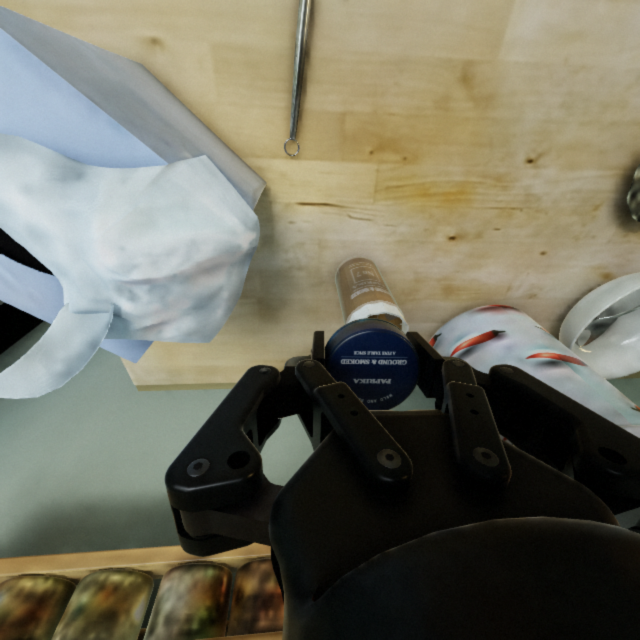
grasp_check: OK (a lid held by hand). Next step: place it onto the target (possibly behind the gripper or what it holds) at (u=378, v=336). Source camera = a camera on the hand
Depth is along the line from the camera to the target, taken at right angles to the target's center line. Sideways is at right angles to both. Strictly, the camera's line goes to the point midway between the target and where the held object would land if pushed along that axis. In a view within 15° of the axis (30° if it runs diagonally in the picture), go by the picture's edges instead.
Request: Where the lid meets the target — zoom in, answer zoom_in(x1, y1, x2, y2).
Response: zoom_in(240, 210, 470, 440)
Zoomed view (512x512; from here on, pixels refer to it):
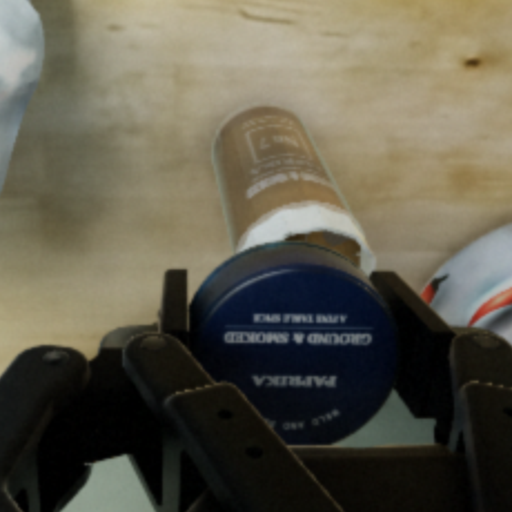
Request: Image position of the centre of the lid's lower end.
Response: [283, 334]
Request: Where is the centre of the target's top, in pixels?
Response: [309, 282]
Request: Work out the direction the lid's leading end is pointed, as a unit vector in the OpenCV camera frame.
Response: [-0.02, -0.33, 0.95]
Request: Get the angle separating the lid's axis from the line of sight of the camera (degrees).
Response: 29°
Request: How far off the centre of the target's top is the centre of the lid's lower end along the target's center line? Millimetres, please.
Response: 43.8 mm
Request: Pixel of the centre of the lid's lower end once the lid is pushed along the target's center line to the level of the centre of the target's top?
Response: [254, 239]
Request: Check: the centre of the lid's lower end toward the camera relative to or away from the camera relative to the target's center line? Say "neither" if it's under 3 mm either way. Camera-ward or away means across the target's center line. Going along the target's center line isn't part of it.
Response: toward
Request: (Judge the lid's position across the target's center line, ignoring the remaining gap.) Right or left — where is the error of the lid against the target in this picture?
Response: Left
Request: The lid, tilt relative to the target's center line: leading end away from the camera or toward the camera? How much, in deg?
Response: away, 16°
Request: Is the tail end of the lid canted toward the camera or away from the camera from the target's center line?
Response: toward
